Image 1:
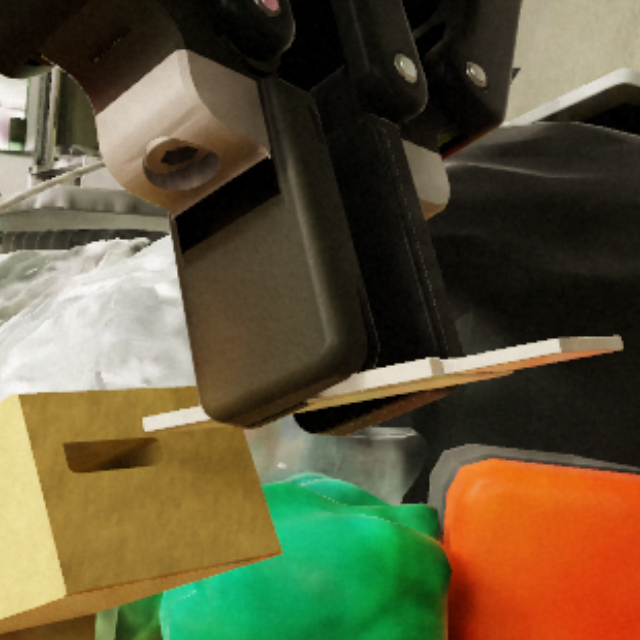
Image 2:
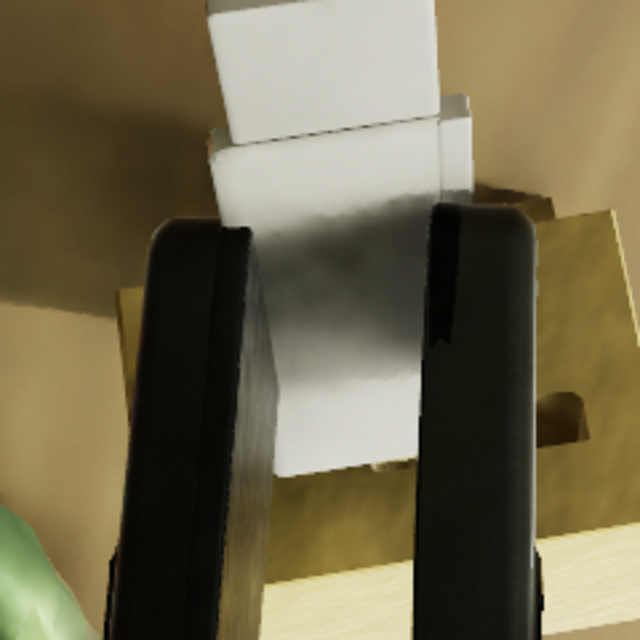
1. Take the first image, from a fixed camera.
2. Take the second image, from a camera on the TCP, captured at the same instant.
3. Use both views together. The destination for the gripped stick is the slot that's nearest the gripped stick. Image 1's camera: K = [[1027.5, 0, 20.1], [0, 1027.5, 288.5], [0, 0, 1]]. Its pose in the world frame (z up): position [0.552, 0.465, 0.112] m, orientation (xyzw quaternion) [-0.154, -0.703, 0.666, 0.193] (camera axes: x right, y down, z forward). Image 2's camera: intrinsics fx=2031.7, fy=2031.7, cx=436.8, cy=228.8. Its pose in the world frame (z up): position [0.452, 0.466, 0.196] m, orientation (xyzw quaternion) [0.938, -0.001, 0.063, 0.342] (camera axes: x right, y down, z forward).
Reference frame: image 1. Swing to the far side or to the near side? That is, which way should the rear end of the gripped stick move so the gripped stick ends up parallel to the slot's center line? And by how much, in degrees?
5 deg to the far side

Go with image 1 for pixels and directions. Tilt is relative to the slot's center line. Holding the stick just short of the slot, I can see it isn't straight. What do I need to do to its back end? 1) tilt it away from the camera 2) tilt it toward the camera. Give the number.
1

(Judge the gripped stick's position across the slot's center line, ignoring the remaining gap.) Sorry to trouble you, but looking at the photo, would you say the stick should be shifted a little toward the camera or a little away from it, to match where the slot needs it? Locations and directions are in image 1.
toward

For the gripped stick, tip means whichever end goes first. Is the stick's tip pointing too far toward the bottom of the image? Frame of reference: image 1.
No

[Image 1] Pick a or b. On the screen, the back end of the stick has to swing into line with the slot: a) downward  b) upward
b

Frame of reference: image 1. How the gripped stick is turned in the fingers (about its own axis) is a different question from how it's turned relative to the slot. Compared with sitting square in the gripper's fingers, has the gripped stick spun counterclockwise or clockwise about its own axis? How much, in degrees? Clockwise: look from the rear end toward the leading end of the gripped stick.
11 deg counterclockwise
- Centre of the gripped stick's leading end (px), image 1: [184, 422]
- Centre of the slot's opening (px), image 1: [115, 454]
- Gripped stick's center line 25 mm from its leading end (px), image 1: [329, 394]
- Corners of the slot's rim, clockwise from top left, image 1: [62, 443], [157, 435], [165, 464], [70, 474]
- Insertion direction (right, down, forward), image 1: [-0.56, 0.42, 0.72]
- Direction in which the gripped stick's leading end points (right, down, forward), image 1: [-0.55, 0.24, 0.80]
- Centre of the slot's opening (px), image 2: [477, 432]
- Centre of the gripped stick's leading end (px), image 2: [372, 453]
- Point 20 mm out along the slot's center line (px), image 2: [472, 358]
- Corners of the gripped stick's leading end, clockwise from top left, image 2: [271, 456], [469, 425], [474, 451], [274, 482]
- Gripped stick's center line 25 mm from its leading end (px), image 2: [354, 287]
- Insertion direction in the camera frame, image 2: [0.04, 0.35, 0.94]
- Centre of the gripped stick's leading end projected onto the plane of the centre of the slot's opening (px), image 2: [378, 472]
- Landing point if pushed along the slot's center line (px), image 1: [155, 436]

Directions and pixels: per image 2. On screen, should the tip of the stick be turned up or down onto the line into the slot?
up
